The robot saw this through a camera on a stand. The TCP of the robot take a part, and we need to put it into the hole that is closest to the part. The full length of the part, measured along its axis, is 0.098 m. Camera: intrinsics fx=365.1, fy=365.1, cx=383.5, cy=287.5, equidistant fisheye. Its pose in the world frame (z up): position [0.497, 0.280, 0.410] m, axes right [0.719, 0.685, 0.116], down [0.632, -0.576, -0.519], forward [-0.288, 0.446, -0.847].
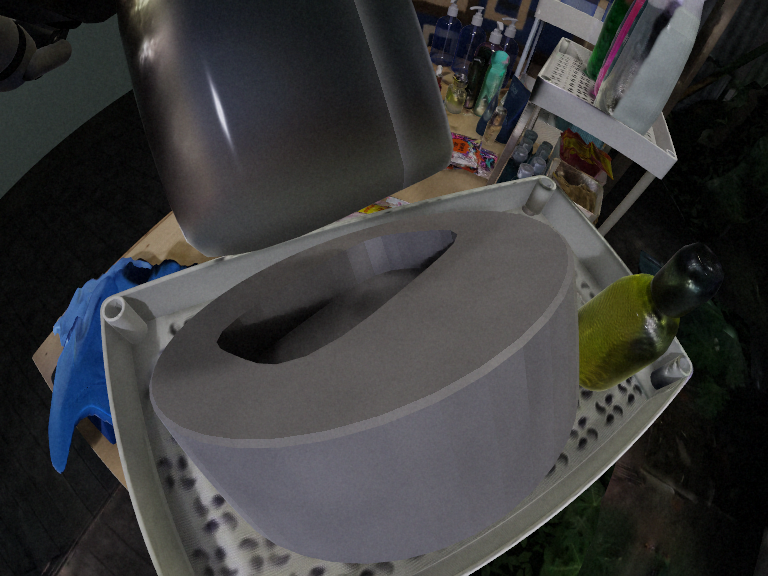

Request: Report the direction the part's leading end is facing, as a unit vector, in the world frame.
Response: [0.65, -0.15, -0.74]
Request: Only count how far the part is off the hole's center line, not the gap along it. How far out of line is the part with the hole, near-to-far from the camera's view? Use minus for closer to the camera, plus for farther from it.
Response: -5 mm
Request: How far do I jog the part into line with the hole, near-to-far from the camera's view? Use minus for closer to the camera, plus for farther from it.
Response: +5 mm
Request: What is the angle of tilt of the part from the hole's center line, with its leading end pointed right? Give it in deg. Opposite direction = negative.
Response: -0.6
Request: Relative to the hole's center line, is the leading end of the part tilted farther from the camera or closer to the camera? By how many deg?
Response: 0.3° farther
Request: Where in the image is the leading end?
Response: (337, 203)
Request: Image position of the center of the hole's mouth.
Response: (344, 280)
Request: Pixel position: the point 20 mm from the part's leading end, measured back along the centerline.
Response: (309, 114)
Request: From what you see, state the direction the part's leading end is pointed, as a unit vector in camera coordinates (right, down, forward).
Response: [0.28, 0.89, 0.37]
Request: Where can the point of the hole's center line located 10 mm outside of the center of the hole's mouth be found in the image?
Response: (330, 241)
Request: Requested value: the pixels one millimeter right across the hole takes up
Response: 4.2
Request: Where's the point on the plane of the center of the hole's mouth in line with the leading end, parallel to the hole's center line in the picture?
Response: (363, 279)
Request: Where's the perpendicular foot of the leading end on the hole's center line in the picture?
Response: (318, 207)
